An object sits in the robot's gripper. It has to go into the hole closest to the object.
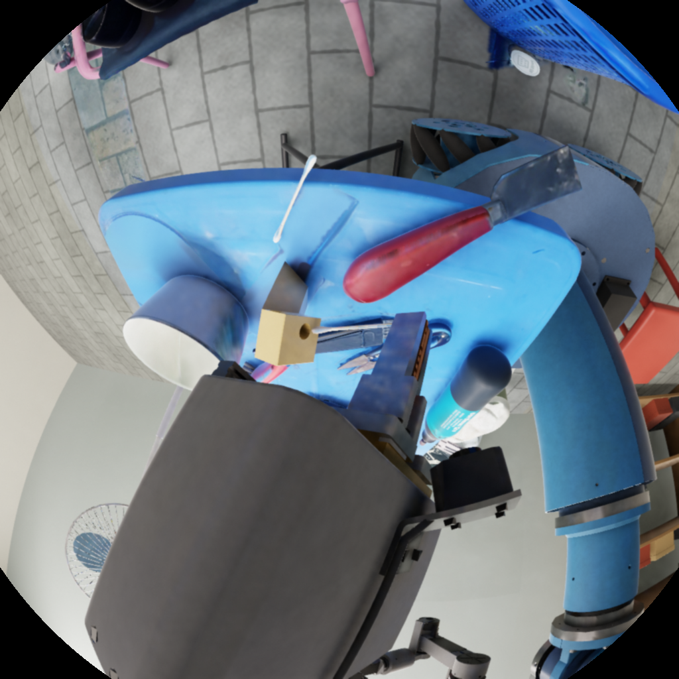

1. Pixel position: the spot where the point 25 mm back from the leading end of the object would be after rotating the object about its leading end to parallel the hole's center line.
[345, 338]
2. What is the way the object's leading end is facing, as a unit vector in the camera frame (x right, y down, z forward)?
[-0.84, 0.04, 0.55]
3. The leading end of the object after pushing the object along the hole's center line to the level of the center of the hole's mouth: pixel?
[312, 330]
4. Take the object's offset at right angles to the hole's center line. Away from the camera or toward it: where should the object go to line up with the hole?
Toward it
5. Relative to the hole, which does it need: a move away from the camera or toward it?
toward
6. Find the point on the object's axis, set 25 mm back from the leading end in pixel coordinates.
[346, 327]
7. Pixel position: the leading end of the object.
[312, 330]
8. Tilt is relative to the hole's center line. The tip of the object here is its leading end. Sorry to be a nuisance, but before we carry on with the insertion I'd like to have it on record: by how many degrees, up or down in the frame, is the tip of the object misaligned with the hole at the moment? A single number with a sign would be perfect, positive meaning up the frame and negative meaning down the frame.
-15°
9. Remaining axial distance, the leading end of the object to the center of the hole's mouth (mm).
0.3 mm
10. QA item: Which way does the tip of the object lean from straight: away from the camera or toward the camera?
The tip leans 4° away from the camera.
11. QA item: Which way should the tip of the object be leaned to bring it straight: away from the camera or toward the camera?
The tip should be leaned 4° toward the camera.
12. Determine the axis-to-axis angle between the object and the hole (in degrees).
15°
